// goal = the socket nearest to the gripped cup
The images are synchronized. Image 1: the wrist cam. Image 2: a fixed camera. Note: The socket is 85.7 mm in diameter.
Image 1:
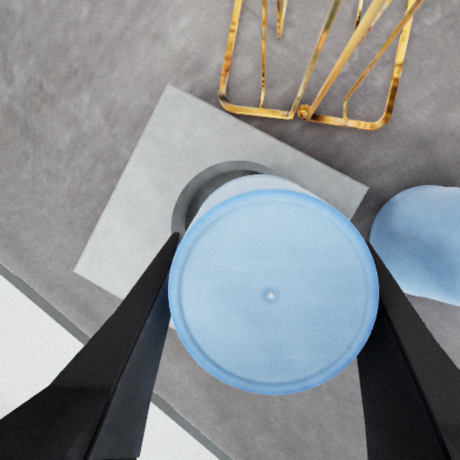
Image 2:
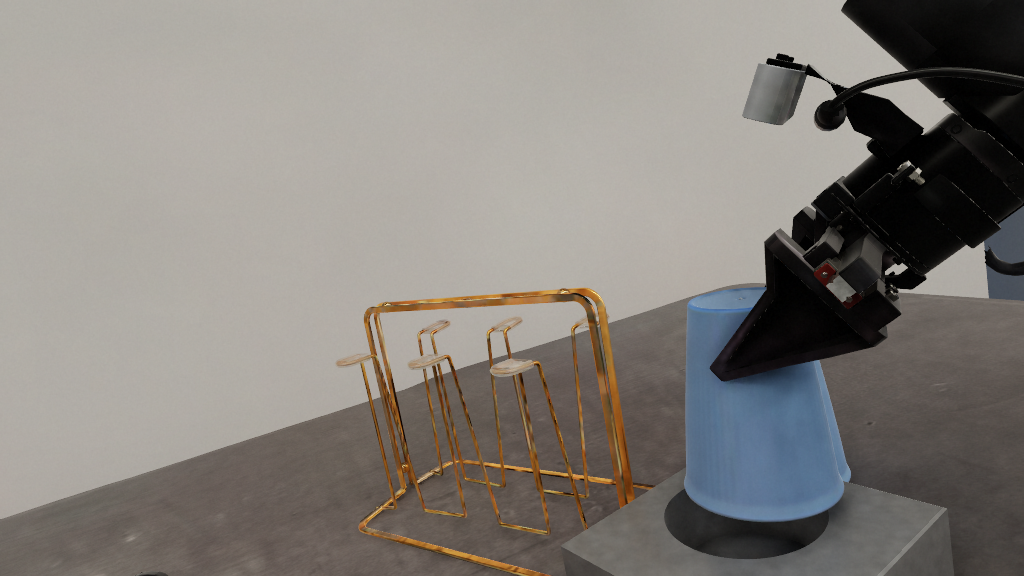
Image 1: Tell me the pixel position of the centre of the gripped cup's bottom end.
(259, 245)
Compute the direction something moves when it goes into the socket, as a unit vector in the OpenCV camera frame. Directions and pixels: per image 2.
[0.20, 0.97, 0.15]
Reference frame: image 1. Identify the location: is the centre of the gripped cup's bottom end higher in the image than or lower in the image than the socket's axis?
lower
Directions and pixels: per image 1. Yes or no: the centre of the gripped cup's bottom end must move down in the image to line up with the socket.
no
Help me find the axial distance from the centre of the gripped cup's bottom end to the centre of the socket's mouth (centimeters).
1.00 cm
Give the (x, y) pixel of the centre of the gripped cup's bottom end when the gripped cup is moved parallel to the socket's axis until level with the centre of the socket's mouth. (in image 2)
(763, 499)
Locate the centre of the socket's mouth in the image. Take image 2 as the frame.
(742, 512)
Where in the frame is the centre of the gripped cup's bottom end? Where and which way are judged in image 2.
(760, 483)
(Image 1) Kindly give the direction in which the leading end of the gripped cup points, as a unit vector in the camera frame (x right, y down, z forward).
[0.06, -0.08, 1.00]
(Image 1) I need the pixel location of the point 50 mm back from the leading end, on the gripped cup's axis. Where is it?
(262, 259)
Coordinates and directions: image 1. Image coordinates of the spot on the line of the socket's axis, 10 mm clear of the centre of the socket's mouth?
(236, 229)
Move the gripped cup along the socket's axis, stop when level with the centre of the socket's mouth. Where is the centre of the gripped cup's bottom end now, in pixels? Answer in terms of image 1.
(259, 243)
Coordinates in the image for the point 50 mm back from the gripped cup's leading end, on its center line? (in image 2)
(751, 398)
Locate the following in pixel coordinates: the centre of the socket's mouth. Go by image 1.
(237, 228)
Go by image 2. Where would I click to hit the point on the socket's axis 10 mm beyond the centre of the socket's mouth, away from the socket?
(740, 495)
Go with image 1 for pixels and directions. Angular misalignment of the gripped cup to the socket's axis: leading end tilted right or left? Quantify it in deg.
left, 2 deg
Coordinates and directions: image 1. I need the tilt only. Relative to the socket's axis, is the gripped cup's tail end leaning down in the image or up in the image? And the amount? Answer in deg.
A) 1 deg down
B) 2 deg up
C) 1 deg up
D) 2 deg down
D
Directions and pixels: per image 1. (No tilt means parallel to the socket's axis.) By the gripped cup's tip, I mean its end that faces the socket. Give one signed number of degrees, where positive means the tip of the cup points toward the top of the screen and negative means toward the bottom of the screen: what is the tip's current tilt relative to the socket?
2
